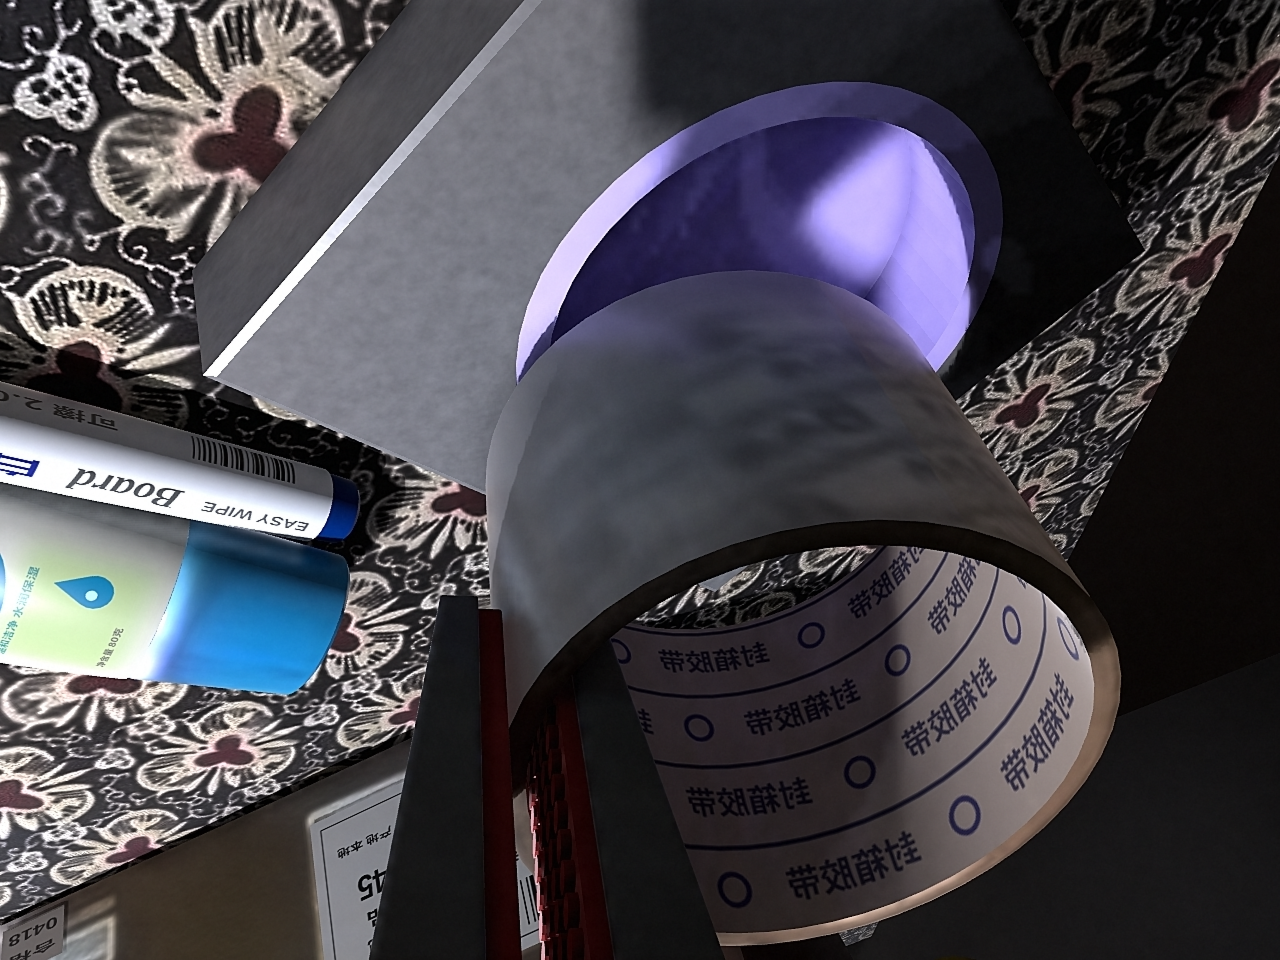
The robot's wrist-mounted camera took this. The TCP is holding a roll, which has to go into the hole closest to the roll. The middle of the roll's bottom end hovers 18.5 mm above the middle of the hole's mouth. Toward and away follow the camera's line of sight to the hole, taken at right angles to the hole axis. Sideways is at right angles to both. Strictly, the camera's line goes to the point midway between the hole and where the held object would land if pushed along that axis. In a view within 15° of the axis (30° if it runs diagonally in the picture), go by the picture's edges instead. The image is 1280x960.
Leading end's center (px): [718, 478]
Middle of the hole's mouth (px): [767, 329]
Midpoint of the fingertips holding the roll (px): [513, 685]
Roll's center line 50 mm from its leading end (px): [789, 701]
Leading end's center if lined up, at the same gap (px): [813, 399]
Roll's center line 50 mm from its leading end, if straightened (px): [850, 731]
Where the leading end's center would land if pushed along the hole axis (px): [680, 406]

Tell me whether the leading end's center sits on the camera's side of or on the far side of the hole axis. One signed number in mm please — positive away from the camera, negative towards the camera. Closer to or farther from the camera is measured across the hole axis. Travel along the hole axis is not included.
6.0

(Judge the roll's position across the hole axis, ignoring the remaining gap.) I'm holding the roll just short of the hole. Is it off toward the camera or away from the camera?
It's off away from the camera.

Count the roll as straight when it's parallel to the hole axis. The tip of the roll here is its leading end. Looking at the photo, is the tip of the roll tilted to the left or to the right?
To the right.

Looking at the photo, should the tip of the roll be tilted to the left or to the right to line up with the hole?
To the left.

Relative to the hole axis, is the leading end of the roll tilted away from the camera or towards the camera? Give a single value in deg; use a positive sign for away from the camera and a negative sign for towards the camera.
16.1
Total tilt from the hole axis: 16.8°
